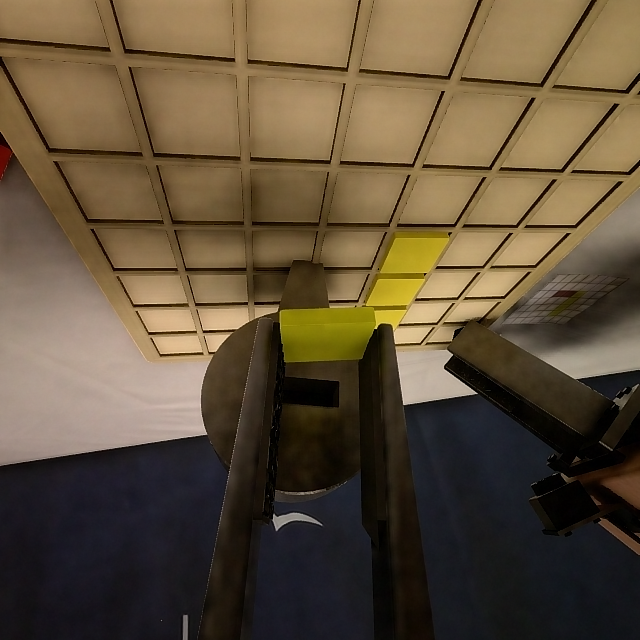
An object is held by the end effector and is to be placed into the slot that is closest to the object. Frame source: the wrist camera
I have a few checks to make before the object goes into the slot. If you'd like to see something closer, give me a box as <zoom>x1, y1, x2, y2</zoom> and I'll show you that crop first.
<zoom>220, 280, 420, 480</zoom>
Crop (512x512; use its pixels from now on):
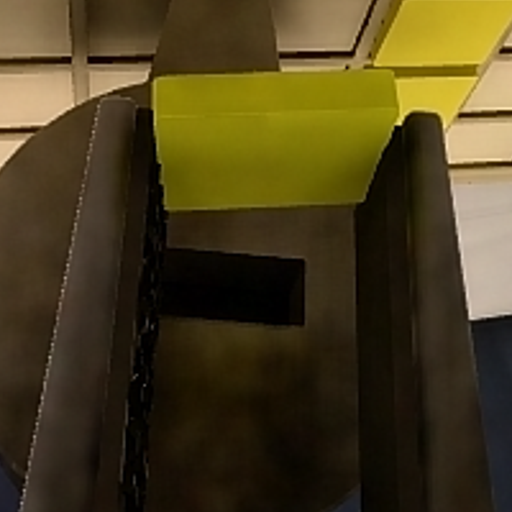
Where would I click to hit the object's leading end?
[263, 189]
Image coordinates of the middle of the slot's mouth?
[202, 283]
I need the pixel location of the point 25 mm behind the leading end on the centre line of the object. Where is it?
[276, 92]
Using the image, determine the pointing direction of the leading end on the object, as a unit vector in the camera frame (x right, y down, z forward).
[-0.05, 0.47, 0.88]
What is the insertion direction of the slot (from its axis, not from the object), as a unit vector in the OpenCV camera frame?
[-0.14, 0.50, 0.86]
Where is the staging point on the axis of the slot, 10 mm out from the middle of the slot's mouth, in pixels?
[209, 259]
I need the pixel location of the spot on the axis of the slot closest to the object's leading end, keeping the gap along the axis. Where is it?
[223, 206]
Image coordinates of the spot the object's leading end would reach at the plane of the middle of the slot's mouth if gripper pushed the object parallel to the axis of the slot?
[236, 268]
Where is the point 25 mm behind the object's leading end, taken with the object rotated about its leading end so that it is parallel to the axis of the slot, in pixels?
[299, 86]
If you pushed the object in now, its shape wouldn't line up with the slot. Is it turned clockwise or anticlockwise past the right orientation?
It's turned anticlockwise past it.
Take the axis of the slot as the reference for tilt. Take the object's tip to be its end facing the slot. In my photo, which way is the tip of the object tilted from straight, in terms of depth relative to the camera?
Away from the camera
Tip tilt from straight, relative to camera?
3° away from the camera.
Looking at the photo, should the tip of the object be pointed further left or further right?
It should be pointed further left.
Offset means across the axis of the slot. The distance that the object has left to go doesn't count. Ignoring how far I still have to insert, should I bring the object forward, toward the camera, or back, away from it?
I should bring it forward.
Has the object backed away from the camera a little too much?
Yes
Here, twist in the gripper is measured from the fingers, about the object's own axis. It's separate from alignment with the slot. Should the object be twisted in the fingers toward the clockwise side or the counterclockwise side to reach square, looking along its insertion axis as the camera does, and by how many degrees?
the clockwise side, 6 degrees
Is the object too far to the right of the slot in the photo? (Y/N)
Y
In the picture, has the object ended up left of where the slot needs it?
No
